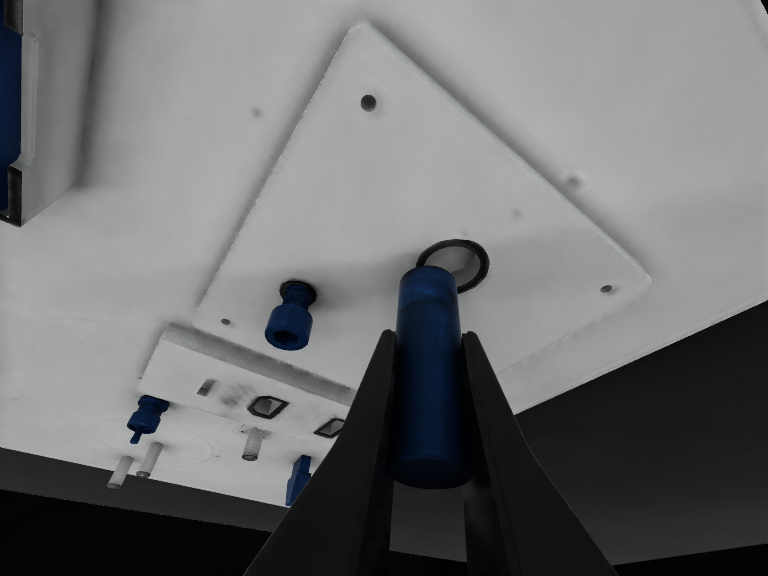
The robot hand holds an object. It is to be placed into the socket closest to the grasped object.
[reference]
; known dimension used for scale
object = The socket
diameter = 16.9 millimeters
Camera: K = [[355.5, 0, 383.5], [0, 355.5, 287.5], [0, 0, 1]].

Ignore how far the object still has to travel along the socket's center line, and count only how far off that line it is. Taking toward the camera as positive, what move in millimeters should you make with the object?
-2.7 mm
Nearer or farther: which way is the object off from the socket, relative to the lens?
Nearer
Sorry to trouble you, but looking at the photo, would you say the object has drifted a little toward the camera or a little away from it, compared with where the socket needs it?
toward
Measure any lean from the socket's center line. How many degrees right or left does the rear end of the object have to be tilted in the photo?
3° right.
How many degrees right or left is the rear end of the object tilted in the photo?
3° left.
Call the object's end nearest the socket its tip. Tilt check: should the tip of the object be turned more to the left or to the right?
left
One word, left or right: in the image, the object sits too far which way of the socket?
left
